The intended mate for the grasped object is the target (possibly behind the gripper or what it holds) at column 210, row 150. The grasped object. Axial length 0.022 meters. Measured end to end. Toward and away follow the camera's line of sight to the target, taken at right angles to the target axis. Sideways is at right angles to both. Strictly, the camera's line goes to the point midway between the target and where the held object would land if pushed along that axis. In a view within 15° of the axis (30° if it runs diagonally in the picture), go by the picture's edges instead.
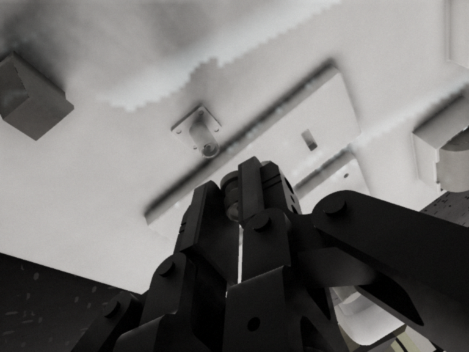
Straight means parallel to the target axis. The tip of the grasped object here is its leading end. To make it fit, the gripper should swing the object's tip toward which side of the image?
Left

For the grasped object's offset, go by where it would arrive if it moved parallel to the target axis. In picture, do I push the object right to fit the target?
No

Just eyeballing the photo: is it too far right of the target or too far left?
It's too far right.

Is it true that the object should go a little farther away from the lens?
No
